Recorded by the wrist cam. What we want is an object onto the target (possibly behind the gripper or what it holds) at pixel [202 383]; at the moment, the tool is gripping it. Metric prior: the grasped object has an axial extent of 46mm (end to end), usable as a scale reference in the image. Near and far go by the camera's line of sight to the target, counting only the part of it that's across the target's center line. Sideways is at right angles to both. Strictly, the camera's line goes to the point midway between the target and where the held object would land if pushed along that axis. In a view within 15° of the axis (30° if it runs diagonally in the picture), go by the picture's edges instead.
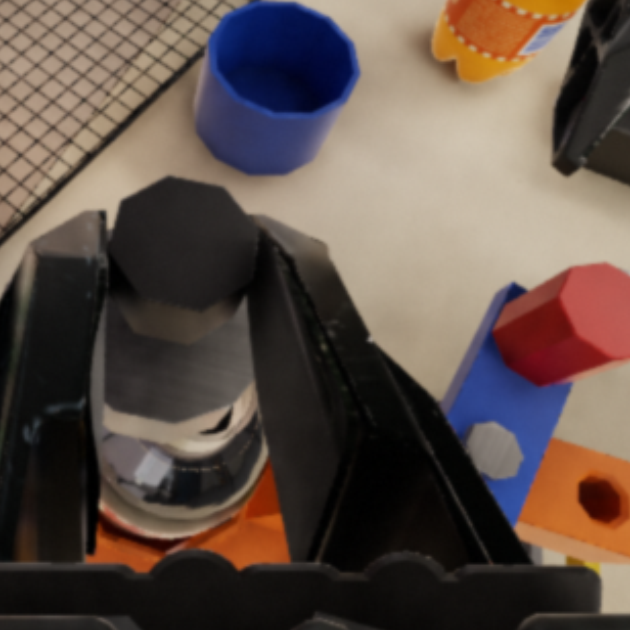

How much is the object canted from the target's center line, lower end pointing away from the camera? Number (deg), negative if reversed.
-1
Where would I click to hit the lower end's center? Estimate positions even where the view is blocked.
(157, 344)
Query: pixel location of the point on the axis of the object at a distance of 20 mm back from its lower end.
(166, 308)
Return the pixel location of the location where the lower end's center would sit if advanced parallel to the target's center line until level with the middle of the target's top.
(152, 359)
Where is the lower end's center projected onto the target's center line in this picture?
(211, 370)
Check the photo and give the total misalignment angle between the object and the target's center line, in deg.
2
